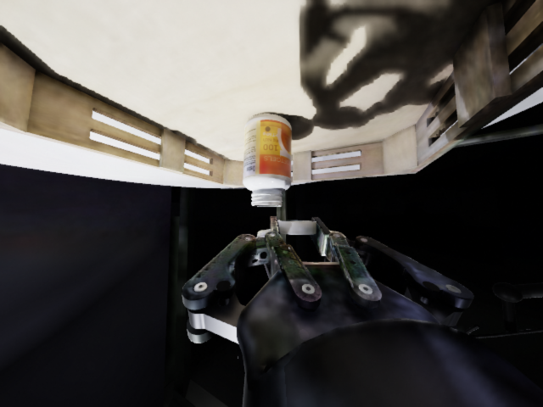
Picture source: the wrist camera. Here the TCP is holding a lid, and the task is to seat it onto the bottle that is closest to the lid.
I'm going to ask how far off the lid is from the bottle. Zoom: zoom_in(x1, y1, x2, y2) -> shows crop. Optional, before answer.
zoom_in(200, 120, 380, 300)
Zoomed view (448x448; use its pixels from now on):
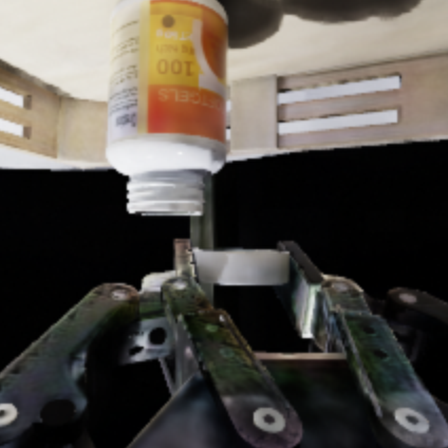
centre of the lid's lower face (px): [237, 250]
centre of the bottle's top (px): [166, 213]
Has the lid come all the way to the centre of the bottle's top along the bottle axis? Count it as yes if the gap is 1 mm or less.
no
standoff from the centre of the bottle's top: 16 mm
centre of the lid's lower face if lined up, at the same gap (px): [165, 248]
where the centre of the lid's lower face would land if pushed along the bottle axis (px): [237, 210]
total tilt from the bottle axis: 1 degree
